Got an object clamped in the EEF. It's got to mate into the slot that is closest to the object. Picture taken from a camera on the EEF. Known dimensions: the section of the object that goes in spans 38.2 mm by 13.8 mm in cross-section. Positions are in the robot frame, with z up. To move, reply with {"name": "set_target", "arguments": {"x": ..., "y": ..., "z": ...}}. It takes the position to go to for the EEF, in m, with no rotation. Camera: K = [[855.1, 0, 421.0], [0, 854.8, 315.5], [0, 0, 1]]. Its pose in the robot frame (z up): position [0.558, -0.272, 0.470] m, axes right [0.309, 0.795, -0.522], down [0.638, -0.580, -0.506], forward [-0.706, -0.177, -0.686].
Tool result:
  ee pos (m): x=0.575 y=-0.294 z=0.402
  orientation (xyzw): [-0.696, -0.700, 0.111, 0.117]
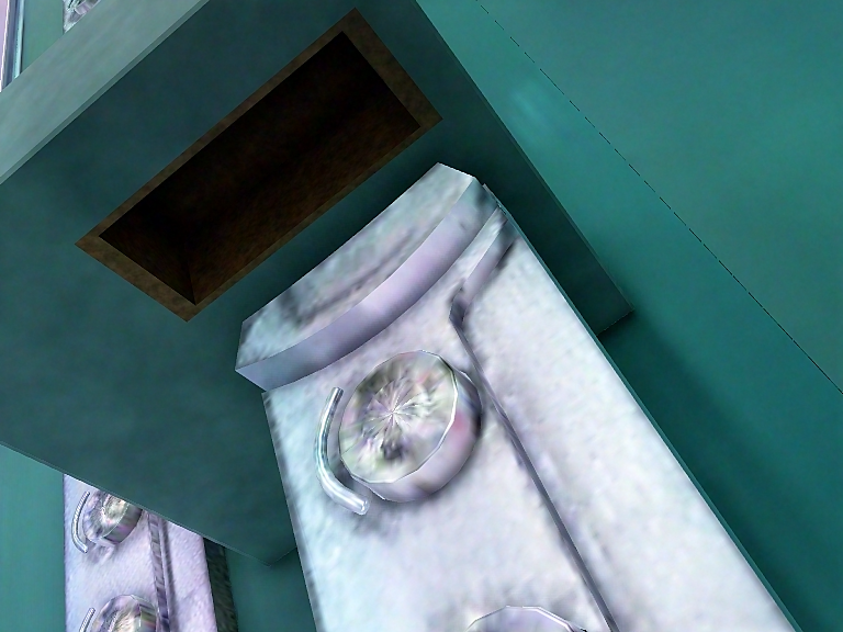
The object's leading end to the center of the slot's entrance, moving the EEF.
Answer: {"name": "set_target", "arguments": {"x": 0.558, "y": -0.299, "z": 0.413}}
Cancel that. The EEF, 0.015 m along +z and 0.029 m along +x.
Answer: {"name": "set_target", "arguments": {"x": 0.604, "y": -0.294, "z": 0.417}}
